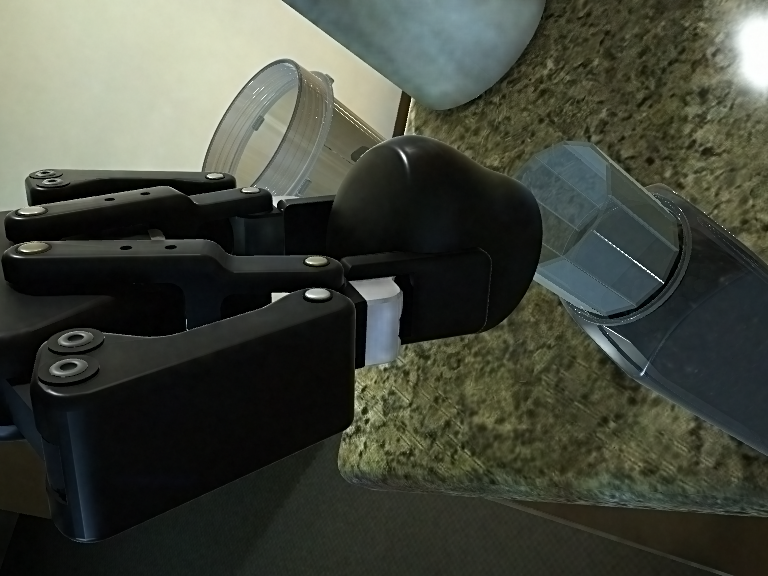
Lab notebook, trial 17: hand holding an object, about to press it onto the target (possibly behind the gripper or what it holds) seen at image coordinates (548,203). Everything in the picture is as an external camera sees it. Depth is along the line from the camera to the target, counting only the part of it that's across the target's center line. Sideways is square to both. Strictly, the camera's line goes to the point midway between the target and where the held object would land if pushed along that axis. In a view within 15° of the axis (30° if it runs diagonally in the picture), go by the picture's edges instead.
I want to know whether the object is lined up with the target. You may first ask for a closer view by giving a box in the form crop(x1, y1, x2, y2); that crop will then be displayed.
crop(290, 60, 700, 470)
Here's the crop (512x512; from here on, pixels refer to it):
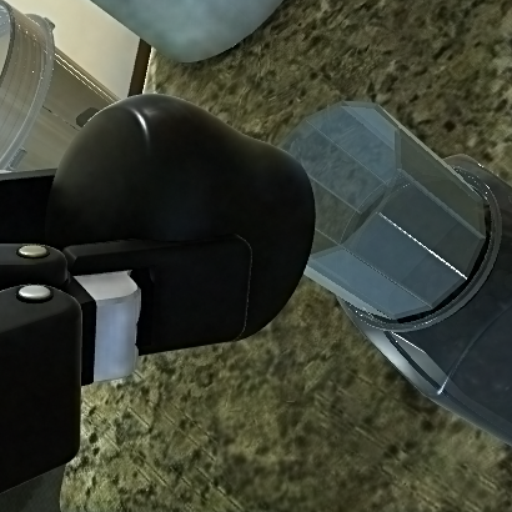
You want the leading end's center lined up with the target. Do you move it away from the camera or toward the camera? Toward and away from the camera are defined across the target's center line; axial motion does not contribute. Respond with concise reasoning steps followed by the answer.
Leading end at (239, 243), target at (323, 179)
Gap along the axis ≈ 7.2 mm
Pushed straight on, it lands at (259, 255)
Its miss has a component of 8.2 px away from the camera
Scale that way ≈ 2.98 px/mm
Offset = 8.2 / 2.98 = 2.8 mm
So: toward
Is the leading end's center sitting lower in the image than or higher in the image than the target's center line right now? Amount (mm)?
lower, 22.4 mm
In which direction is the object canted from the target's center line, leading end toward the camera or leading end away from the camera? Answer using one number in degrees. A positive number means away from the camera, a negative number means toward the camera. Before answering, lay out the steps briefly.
If it were straight, the object would be seen about 49° from end-on
It's seen about 51° from end-on
Its tail end leans 51 - 49 = 2° away from the camera, so its leading end points toward the camera
So: -2
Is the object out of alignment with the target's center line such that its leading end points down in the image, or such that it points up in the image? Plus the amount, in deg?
up, 10°
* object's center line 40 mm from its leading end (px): (96, 192)
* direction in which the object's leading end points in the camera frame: [0.81, 0.24, 0.54]
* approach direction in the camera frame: [0.72, 0.37, 0.59]
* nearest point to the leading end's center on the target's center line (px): (303, 165)
